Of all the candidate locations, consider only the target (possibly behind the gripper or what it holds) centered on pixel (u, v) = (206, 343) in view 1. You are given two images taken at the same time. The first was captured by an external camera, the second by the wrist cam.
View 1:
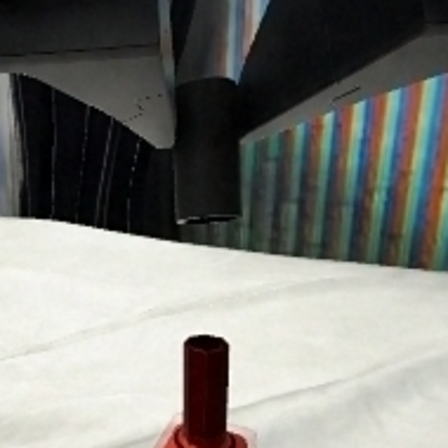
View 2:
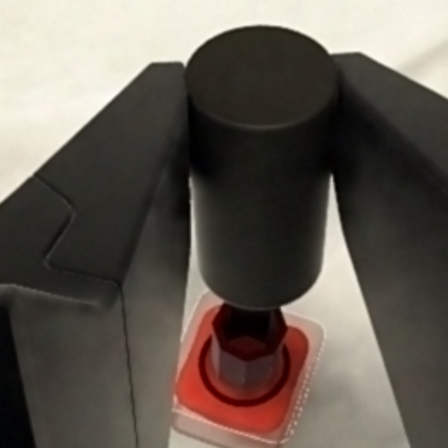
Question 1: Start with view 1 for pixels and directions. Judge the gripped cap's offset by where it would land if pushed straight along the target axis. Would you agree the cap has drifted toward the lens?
No

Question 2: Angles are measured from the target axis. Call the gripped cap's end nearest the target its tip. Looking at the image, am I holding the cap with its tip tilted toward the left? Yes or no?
No

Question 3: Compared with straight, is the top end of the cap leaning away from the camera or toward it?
Away
